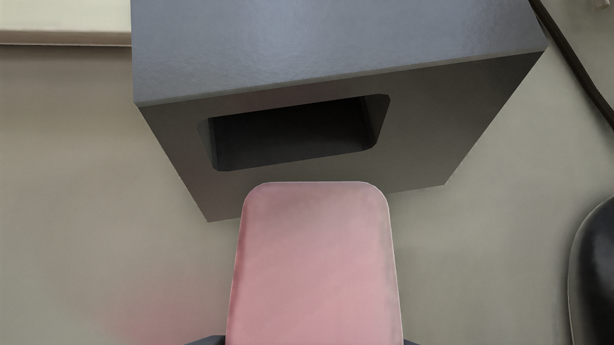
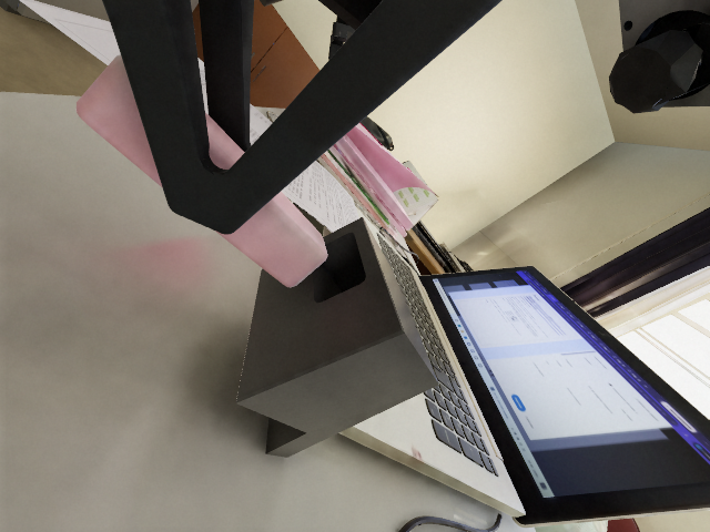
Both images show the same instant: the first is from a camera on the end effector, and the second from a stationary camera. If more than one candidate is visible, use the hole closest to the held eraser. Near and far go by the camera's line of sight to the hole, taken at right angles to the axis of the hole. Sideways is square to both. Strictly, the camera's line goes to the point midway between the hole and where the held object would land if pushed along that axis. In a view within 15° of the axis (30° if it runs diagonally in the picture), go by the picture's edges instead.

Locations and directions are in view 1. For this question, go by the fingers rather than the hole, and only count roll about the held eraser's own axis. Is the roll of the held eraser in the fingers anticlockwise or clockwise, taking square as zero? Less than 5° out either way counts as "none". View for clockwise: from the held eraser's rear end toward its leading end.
anticlockwise

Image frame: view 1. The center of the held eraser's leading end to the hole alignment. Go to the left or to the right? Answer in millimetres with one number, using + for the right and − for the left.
-2.1

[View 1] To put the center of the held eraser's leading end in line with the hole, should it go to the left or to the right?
left

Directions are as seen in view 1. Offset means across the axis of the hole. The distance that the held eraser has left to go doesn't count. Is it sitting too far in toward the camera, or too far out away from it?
Too far out away from it

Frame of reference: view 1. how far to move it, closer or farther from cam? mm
closer, 6.3 mm

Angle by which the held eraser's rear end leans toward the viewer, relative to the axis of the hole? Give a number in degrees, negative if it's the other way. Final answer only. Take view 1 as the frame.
-10

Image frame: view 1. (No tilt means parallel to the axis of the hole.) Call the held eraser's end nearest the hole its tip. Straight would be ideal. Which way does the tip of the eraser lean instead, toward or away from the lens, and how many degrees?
Toward the lens, 10°

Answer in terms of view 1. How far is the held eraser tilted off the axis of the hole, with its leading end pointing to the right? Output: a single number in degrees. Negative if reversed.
+11

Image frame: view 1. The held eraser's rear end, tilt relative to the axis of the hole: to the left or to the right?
left

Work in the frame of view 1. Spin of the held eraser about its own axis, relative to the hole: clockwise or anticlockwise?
anticlockwise
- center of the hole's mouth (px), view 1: [295, 136]
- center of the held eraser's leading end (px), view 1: [318, 187]
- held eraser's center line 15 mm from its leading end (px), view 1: [317, 280]
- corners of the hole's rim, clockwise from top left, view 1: [192, 120], [393, 91], [374, 149], [215, 173]
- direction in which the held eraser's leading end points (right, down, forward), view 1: [0.01, -0.98, 0.22]
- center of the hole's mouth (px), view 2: [335, 264]
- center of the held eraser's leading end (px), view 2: [310, 263]
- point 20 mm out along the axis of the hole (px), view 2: [303, 221]
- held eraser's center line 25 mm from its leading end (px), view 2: [250, 206]
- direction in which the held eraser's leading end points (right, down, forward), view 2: [0.62, 0.65, 0.44]
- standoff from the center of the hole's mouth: 7.0 mm
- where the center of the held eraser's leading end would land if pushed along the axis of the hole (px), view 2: [321, 276]
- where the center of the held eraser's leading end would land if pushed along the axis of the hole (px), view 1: [310, 150]
